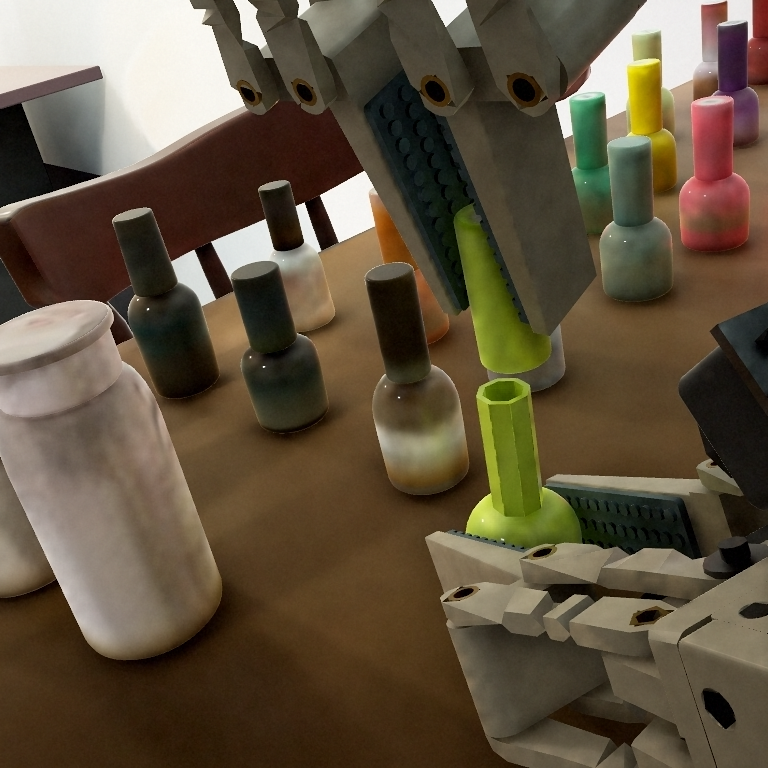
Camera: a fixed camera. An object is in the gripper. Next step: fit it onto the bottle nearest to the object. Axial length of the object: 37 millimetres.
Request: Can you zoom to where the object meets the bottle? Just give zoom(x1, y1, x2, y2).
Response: zoom(430, 250, 630, 450)
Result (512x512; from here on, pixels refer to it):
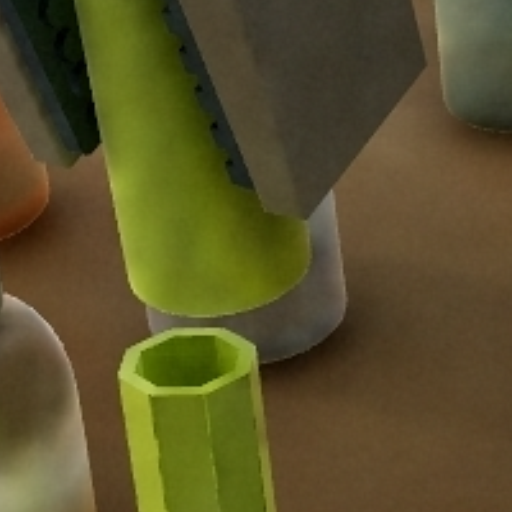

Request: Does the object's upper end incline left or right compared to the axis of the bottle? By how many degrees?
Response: left, 1°

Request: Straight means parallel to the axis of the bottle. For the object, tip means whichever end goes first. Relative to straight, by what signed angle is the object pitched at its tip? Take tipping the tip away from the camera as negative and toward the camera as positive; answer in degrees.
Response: -2°

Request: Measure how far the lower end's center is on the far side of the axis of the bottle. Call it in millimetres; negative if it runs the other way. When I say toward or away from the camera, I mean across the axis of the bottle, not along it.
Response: 4.0
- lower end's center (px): (220, 273)
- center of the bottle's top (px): (186, 360)
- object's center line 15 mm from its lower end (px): (196, 127)
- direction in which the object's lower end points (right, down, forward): [0.21, 0.84, 0.49]
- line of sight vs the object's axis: 61°
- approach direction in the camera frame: [0.19, 0.86, 0.47]
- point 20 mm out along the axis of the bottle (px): (157, 164)
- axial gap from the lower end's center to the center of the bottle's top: 6.4 mm
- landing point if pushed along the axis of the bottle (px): (229, 332)
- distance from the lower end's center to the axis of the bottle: 5.8 mm
